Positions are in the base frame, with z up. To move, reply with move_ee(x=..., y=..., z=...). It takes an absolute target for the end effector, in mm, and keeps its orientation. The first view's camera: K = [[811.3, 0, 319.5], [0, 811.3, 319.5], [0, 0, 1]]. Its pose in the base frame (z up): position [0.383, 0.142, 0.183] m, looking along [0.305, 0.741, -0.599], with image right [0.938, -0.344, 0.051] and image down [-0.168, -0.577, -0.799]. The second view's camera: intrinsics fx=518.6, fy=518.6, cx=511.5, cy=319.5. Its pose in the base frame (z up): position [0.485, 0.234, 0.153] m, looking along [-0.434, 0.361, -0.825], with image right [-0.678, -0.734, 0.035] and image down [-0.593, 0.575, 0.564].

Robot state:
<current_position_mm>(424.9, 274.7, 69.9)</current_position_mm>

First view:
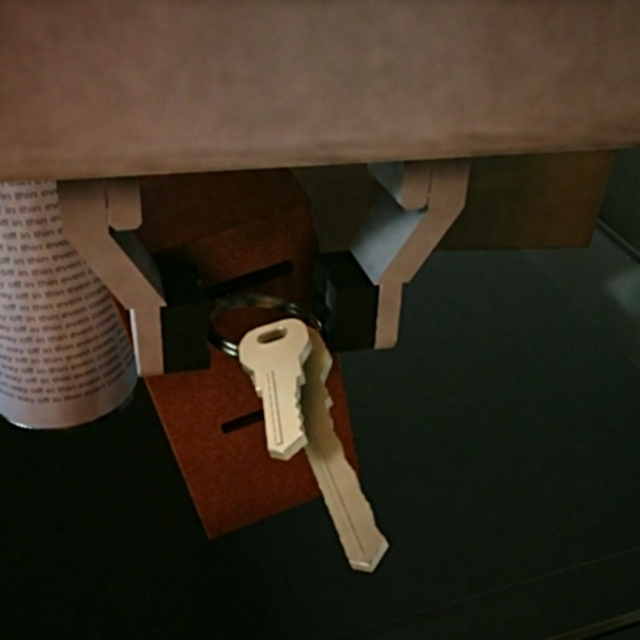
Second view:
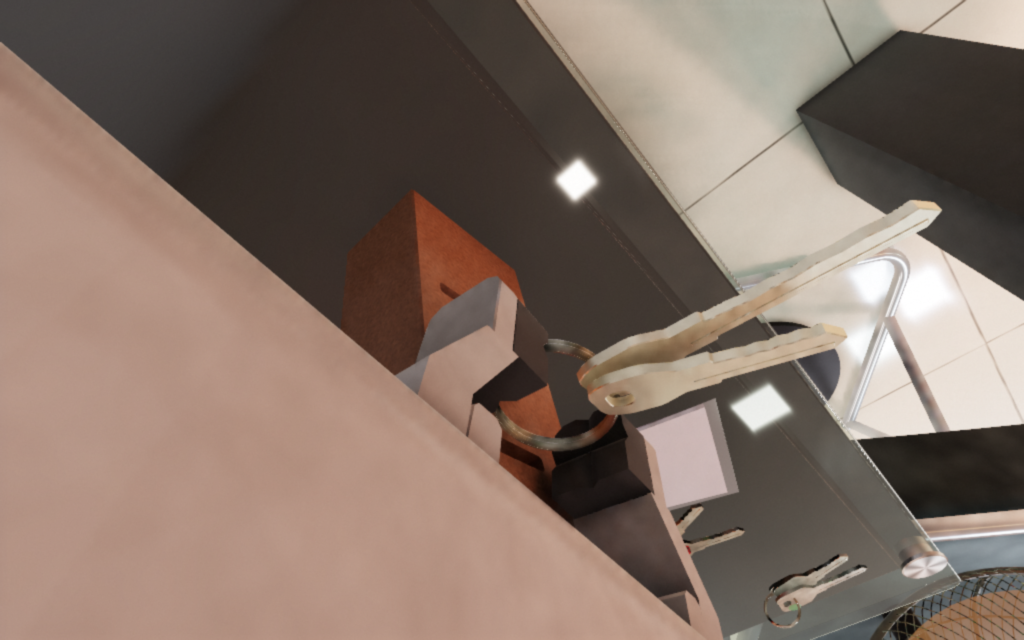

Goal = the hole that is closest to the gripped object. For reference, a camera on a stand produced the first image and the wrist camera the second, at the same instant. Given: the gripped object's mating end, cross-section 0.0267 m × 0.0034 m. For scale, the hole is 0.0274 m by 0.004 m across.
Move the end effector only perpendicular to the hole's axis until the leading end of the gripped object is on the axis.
move_ee(x=421.2, y=274.7, z=72.8)
